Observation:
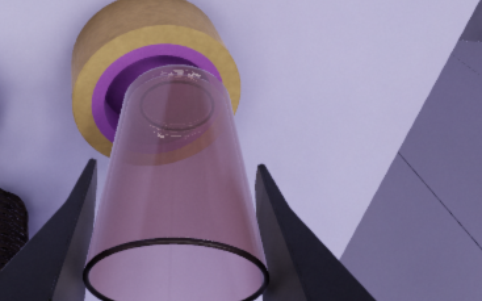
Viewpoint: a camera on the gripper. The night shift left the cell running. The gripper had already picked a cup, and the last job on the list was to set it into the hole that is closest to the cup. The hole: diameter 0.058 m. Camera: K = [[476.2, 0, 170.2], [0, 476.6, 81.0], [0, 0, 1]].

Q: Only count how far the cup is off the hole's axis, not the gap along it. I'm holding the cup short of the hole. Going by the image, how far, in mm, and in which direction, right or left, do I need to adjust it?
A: 10 mm, left
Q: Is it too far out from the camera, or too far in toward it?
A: Too far in toward the camera, 5 mm.
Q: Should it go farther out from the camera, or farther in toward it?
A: Farther out from the camera, 5 mm.
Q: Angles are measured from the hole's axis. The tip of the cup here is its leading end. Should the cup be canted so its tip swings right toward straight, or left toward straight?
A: Left
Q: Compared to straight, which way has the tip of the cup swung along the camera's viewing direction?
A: Toward the camera
